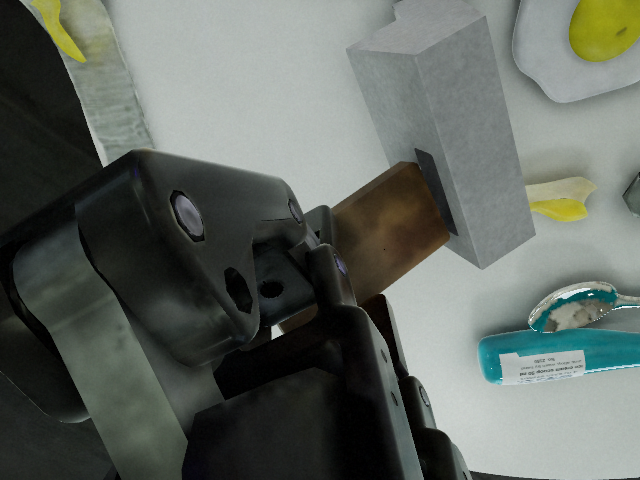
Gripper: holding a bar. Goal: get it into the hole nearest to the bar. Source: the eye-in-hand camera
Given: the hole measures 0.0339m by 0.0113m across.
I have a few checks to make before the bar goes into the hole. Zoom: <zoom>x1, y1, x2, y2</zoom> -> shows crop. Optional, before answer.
<zoom>300, 90, 520, 310</zoom>
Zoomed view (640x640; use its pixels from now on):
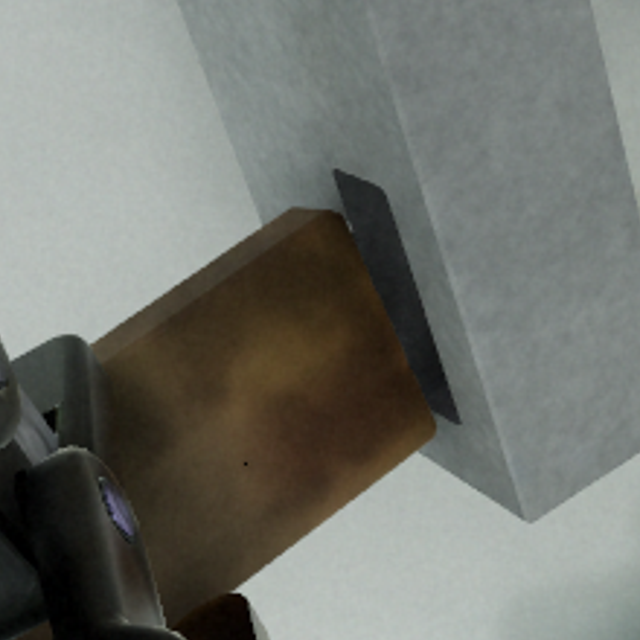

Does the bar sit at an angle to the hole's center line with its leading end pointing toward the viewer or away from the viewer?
Away

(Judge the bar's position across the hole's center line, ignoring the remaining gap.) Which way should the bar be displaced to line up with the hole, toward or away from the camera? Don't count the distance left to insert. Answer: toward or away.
toward

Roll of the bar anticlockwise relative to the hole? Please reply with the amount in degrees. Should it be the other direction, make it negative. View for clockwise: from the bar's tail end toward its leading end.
8.8

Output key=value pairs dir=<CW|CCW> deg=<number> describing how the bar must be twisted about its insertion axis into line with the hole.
dir=CW deg=8.8

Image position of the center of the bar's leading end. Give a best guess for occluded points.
(371, 318)

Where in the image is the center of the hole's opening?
(398, 300)

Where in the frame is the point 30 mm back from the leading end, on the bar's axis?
(179, 457)

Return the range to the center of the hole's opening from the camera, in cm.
17.9 cm

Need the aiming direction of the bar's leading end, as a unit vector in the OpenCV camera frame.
[0.79, -0.56, 0.24]

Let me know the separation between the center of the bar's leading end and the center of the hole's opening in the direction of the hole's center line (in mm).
2.3 mm

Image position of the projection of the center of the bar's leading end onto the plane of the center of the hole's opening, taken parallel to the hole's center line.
(386, 308)
